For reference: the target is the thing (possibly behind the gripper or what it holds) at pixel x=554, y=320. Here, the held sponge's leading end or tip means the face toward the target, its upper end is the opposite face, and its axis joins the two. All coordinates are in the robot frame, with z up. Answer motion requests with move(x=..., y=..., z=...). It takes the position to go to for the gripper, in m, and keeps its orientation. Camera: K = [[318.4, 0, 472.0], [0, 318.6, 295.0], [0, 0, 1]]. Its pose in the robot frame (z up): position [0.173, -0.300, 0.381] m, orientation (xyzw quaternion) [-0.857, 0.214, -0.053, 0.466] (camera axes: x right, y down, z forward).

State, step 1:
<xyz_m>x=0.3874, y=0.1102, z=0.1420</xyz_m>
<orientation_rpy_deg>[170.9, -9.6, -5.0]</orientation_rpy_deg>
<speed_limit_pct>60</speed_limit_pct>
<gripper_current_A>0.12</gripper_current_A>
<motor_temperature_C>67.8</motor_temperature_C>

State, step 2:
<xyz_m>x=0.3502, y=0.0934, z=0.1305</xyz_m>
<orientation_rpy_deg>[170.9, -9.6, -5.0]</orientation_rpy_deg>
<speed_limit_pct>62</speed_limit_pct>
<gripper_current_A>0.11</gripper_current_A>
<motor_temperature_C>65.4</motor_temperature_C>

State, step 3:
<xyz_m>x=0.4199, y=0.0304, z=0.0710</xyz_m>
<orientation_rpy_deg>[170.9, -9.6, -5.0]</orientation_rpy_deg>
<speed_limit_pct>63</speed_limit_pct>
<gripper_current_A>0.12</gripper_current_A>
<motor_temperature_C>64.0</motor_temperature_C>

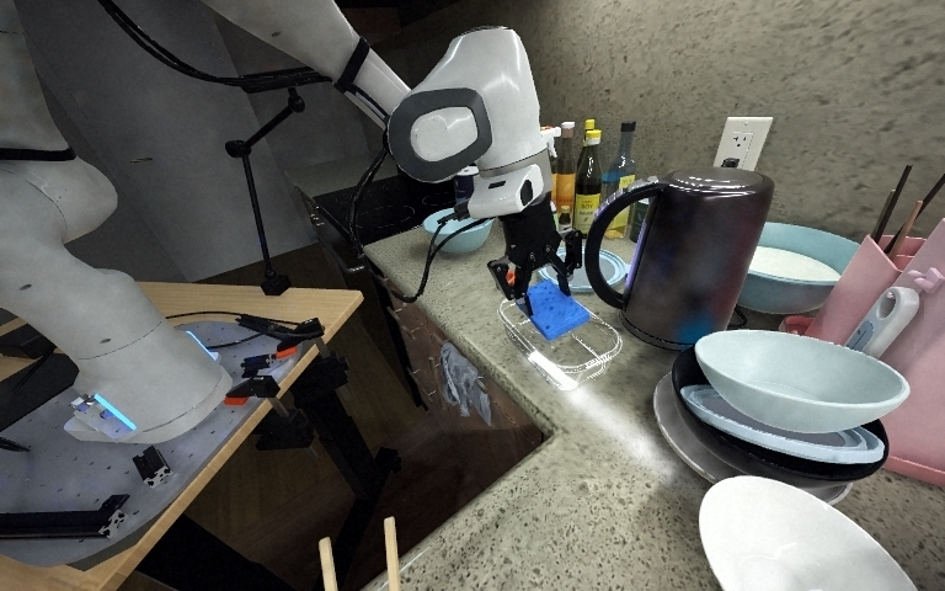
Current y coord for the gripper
0.0304 m
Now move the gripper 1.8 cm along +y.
move(x=0.4199, y=0.0484, z=0.0710)
